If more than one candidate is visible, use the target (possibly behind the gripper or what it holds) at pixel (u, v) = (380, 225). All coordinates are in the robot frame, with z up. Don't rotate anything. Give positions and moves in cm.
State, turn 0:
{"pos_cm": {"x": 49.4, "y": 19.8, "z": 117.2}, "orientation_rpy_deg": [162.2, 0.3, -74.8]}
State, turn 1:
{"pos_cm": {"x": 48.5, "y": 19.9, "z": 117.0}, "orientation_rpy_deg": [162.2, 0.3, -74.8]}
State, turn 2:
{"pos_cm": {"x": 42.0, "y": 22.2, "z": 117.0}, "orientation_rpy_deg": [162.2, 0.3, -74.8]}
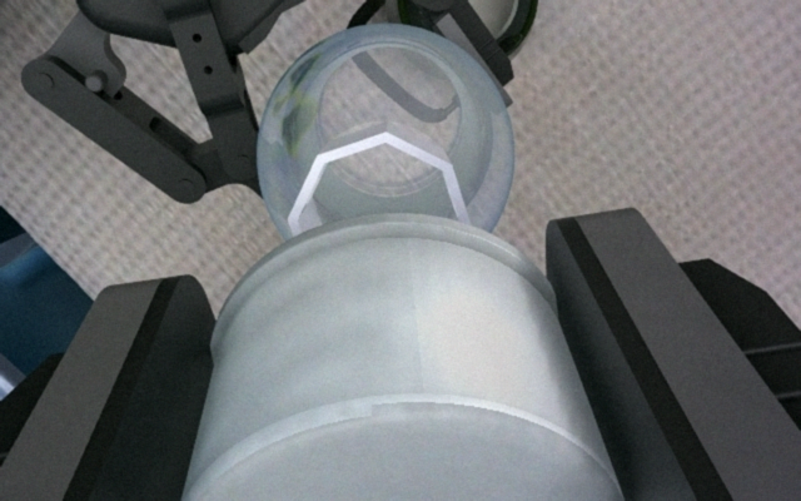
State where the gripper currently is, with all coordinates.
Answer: {"x": 42.0, "y": 22.2, "z": 117.0}
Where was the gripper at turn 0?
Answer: {"x": 49.4, "y": 19.8, "z": 117.2}
